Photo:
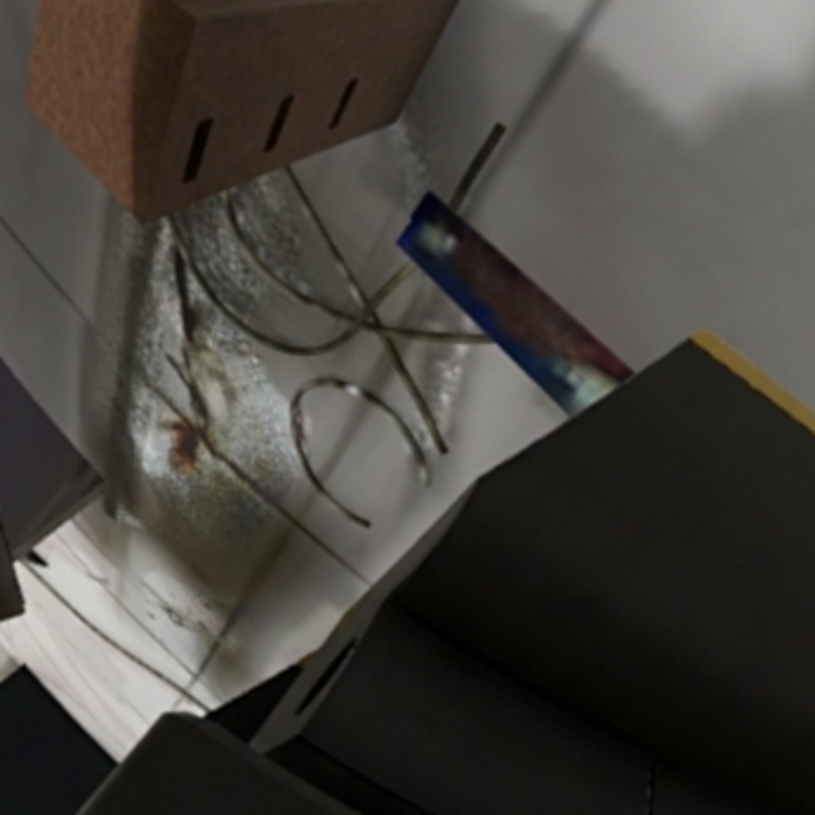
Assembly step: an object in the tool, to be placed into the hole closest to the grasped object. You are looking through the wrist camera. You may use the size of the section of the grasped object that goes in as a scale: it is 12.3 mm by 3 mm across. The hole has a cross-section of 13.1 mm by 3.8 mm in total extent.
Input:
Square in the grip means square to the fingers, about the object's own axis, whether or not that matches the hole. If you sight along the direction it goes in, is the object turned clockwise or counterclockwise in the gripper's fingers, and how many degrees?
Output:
Clockwise, 15 degrees
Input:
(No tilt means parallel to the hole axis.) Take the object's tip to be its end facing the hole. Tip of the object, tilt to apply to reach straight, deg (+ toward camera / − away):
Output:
8°
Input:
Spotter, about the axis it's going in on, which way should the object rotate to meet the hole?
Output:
Counterclockwise
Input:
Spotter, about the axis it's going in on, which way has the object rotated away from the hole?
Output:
Clockwise
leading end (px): [412, 216]
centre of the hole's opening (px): [278, 124]
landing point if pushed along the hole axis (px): [281, 114]
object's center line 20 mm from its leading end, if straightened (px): [505, 289]
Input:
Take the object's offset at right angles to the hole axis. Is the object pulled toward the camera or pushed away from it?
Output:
pulled
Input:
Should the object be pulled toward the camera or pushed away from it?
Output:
pushed
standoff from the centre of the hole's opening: 32.1 mm
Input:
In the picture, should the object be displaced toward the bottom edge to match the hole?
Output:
Yes
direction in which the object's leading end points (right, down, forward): [-0.70, -0.67, 0.26]
